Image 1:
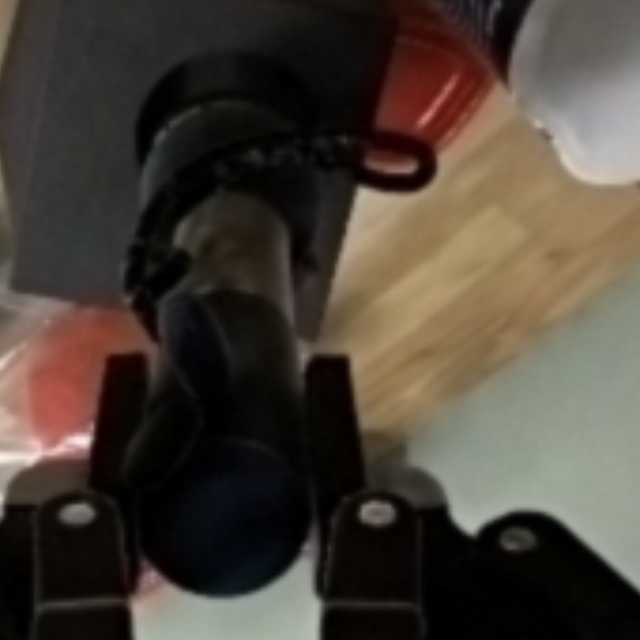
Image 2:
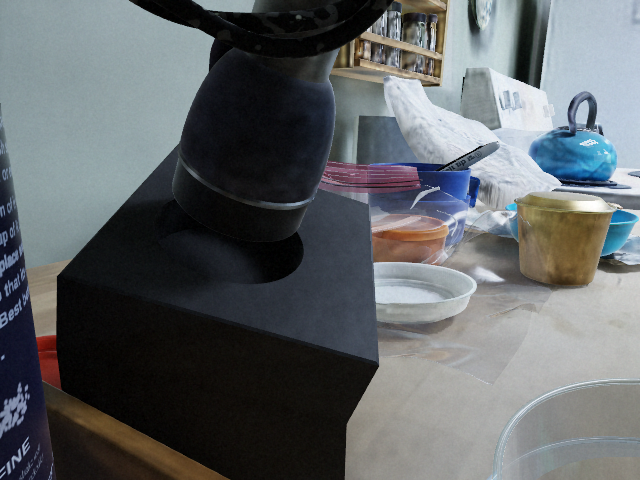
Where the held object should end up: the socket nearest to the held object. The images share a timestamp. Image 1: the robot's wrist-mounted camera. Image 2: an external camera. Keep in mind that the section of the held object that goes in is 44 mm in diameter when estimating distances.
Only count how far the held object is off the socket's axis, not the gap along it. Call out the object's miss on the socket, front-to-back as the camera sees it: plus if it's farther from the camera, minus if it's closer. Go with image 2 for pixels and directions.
+3.1 mm

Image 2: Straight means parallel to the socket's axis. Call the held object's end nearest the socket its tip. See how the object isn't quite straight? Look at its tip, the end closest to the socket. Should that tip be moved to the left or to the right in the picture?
Right
